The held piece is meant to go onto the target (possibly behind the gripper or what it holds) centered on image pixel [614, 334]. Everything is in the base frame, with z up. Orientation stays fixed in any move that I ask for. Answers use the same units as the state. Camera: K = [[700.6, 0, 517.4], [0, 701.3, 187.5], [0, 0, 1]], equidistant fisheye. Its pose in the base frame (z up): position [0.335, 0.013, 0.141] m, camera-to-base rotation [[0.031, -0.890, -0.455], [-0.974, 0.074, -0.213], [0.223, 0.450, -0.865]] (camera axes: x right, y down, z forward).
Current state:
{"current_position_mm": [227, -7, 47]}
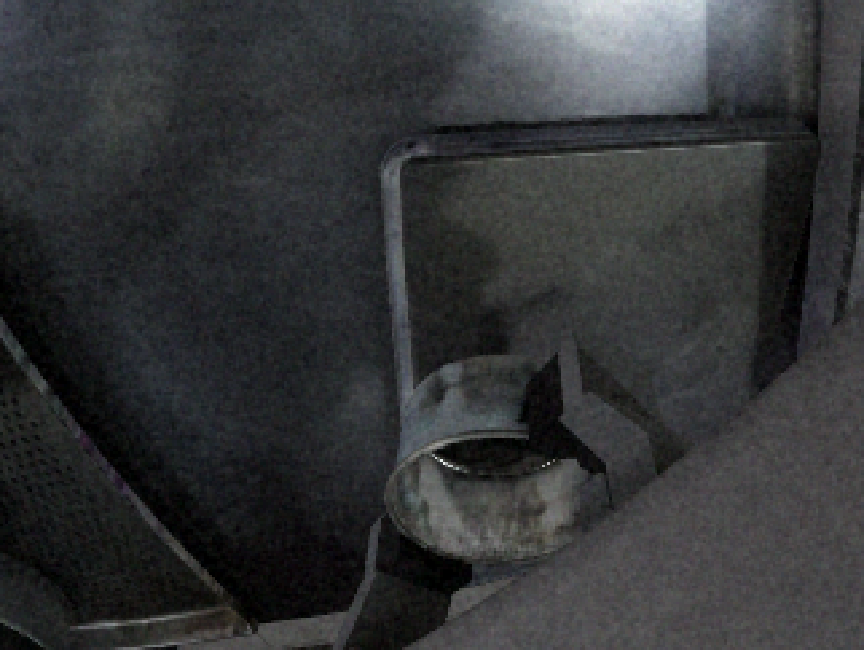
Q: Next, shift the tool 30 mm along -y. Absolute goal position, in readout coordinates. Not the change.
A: [227, -37, 47]
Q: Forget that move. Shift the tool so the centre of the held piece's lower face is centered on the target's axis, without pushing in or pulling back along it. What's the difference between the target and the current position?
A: [0, -34, 0]
